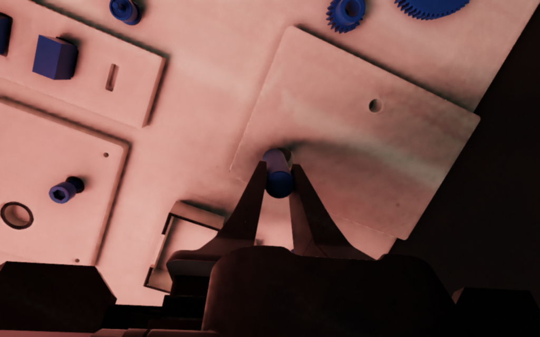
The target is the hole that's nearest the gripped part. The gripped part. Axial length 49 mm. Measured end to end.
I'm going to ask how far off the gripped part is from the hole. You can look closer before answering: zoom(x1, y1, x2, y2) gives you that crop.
zoom(220, 110, 320, 210)
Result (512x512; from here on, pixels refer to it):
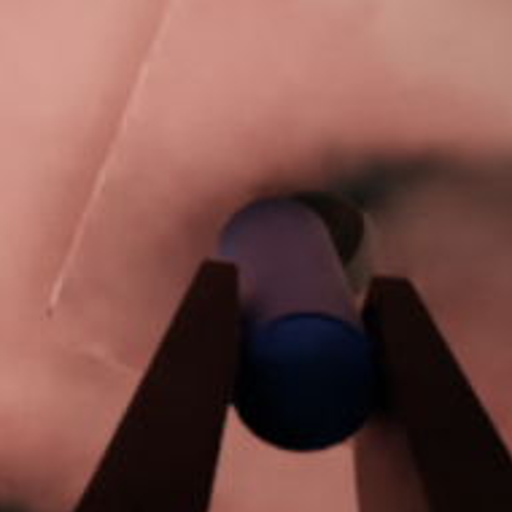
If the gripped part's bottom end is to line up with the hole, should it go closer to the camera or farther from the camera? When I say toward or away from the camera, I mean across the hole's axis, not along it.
farther
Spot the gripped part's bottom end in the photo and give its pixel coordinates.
x=274, y=252
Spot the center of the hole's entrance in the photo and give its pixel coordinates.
x=315, y=252
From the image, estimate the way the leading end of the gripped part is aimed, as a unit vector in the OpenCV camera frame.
[-0.06, -0.31, 0.95]
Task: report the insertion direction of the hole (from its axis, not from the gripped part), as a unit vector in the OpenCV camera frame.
[-0.07, -0.30, 0.95]
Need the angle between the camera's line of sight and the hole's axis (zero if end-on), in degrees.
17
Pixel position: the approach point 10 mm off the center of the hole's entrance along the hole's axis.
x=323, y=273
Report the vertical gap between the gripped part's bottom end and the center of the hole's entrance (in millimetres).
1
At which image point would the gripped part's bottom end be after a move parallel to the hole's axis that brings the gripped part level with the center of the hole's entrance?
x=273, y=249
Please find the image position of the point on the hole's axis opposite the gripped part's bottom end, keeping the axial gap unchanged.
x=316, y=255
